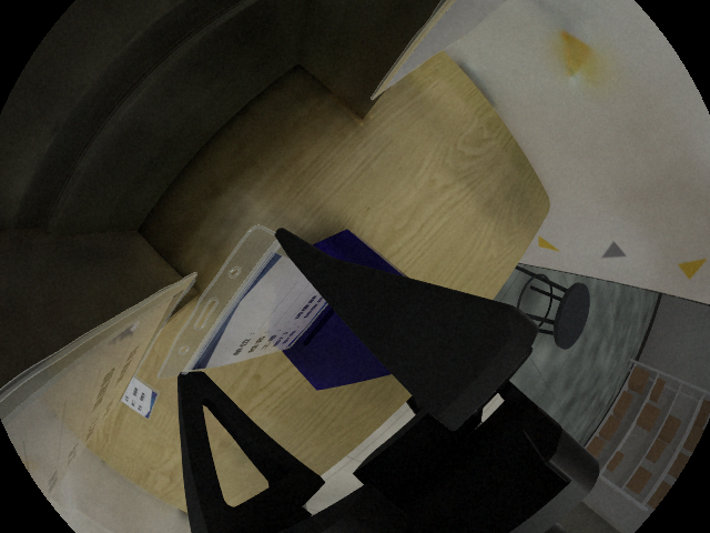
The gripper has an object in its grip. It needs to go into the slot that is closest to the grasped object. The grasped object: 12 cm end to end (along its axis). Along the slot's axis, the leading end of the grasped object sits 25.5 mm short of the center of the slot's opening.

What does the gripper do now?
Tilt the object's rear end 7° to the far side, pivoting on its leading end. Shift the object 5 mm to the far side. Then slide it straight in.

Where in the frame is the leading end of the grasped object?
[320, 312]

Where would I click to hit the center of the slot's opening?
[330, 312]

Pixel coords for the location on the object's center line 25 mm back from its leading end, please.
[306, 312]

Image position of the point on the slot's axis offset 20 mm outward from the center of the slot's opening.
[319, 313]

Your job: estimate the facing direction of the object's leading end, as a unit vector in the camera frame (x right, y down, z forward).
[0.24, 0.15, 0.96]

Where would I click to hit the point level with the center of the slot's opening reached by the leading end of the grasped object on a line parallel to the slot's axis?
[335, 311]

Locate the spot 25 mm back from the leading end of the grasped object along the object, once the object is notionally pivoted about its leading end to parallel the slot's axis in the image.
[302, 313]

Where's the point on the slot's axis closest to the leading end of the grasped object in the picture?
[315, 314]

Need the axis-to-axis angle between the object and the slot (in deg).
7

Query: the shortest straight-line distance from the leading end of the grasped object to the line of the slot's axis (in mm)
5
